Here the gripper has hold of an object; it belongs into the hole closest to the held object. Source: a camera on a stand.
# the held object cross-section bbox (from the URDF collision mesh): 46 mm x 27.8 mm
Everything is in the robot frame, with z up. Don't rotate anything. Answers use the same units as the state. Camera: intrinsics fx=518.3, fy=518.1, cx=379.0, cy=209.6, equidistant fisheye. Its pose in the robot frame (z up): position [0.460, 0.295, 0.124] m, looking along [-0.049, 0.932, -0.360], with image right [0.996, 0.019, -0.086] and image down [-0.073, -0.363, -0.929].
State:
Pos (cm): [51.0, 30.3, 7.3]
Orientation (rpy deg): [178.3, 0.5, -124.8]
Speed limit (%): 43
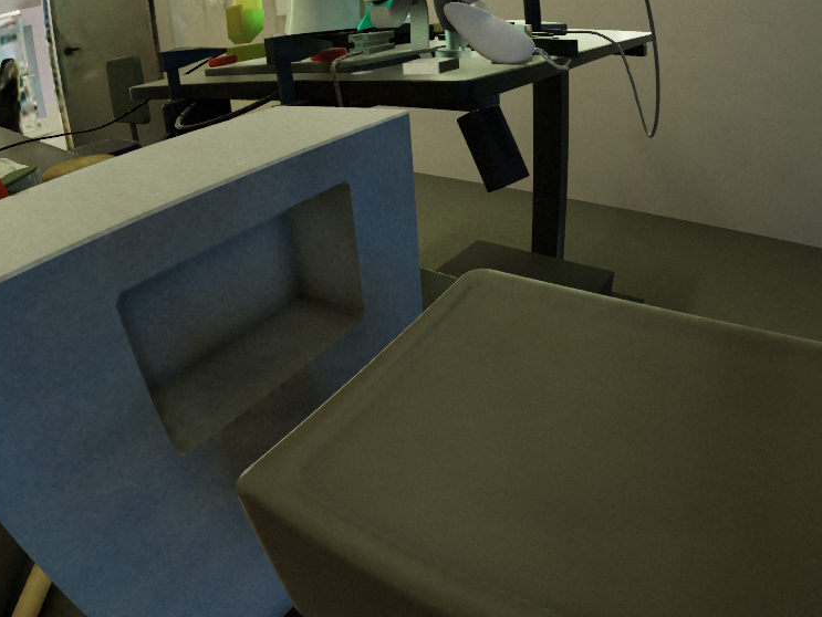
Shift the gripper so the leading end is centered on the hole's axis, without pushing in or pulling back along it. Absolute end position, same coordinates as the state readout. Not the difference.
[51.4, 30.9, 7.8]
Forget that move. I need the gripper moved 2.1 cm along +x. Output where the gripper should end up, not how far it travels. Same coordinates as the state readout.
[53.1, 30.3, 7.3]
